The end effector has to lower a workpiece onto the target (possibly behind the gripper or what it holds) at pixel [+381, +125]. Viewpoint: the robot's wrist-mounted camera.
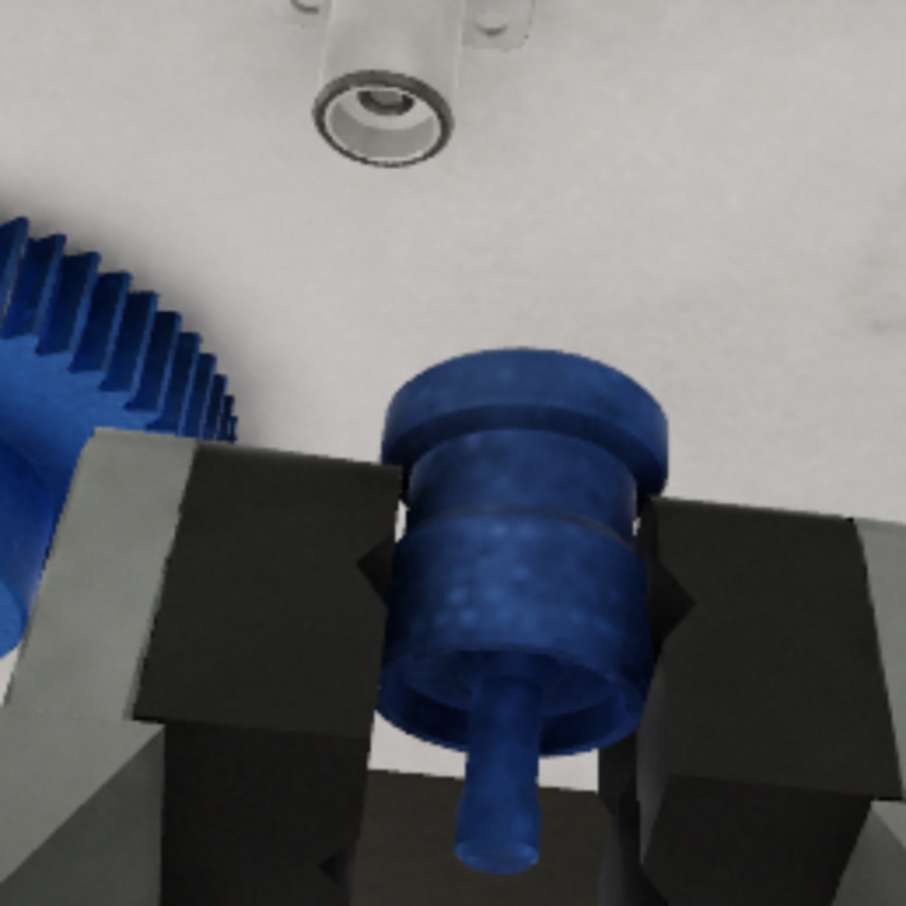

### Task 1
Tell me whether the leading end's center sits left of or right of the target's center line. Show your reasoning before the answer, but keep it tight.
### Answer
Leading end at x=526, y=421, target at x=381, y=125
Gap along the axis ≈ 20.8 mm
Pushed straight on, it lands at x=546, y=115
Its miss has a component of 162.4 px right
Scale that way ≈ 17.03 px/mm
Offset = 162.4 / 17.03 = 9.5 mm
So: Right

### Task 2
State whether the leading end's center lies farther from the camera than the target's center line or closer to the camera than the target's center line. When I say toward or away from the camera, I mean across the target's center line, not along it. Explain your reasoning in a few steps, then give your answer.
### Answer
Leading end at x=526, y=421, target at x=381, y=125
Gap along the axis ≈ 20.8 mm
Pushed straight on, it lands at x=546, y=115
Its miss has a component of 27.4 px closer to the camera
Scale that way ≈ 11.2 px/mm
Offset = 27.4 / 11.2 = 2.4 mm
So: Closer

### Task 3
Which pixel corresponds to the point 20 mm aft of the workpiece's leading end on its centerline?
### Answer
x=502, y=813

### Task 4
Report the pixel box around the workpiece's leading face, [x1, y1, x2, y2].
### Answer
[385, 341, 668, 492]

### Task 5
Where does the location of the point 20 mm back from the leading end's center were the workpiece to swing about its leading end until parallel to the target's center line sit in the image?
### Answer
x=502, y=813
